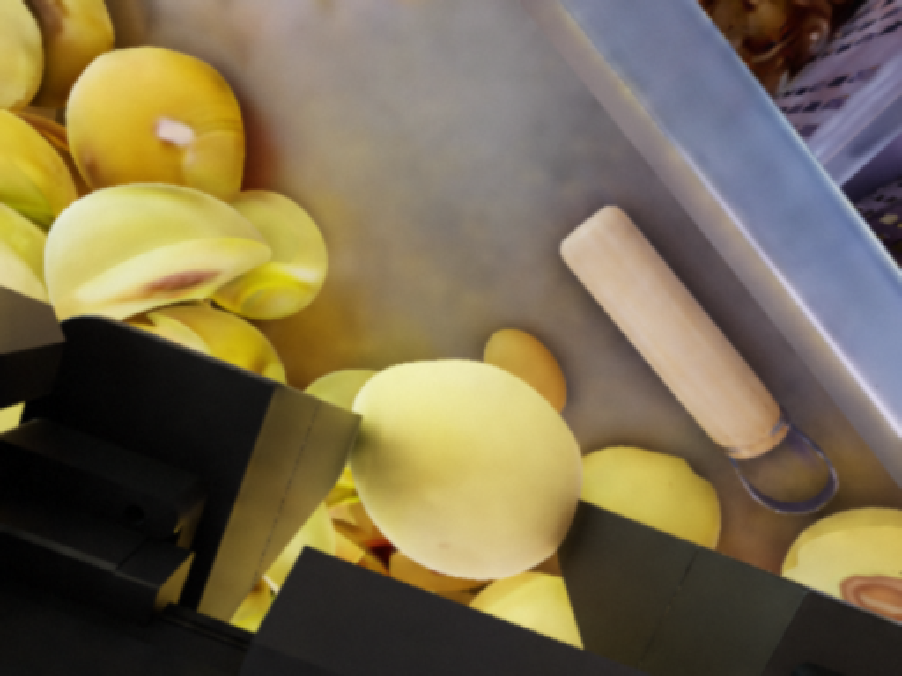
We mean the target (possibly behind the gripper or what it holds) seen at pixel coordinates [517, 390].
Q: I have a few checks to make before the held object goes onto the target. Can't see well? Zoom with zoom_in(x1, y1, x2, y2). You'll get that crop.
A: zoom_in(290, 240, 680, 630)
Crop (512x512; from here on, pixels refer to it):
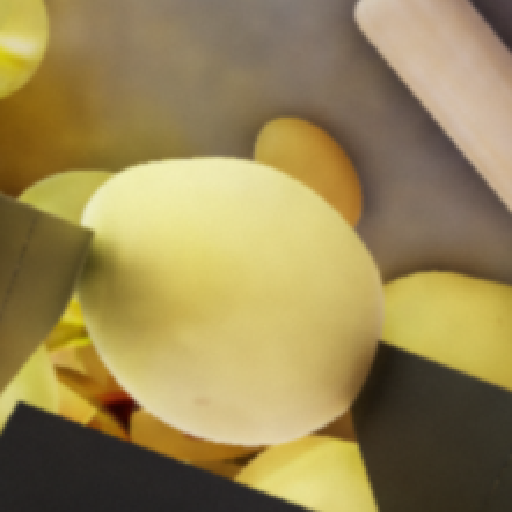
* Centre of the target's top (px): [298, 197]
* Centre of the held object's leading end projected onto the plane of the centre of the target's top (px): [284, 177]

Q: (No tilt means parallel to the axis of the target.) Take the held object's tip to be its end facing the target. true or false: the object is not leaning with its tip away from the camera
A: true

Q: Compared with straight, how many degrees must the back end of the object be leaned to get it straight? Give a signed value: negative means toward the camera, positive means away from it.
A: -8°
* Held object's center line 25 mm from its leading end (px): [211, 387]
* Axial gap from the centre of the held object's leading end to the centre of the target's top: 56 mm
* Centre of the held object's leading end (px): [229, 286]

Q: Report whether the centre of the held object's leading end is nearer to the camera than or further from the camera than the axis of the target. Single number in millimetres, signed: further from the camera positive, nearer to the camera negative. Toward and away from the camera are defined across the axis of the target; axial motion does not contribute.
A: -4

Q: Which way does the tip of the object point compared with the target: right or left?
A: Left

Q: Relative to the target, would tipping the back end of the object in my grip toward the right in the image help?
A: No
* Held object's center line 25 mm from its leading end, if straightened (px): [190, 364]
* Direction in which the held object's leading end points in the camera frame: [0.15, -0.54, 0.83]
